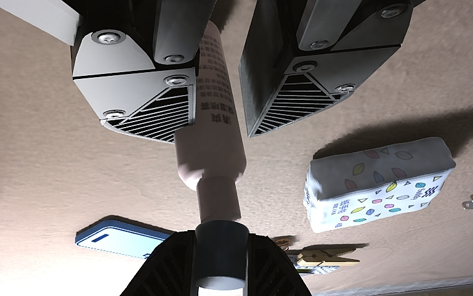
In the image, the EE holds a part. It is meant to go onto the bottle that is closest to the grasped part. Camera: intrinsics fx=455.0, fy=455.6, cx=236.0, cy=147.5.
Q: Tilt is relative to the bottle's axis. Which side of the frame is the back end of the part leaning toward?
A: Left
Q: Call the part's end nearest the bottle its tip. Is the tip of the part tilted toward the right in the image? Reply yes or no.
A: yes
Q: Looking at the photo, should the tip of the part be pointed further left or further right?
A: It should be pointed further left.
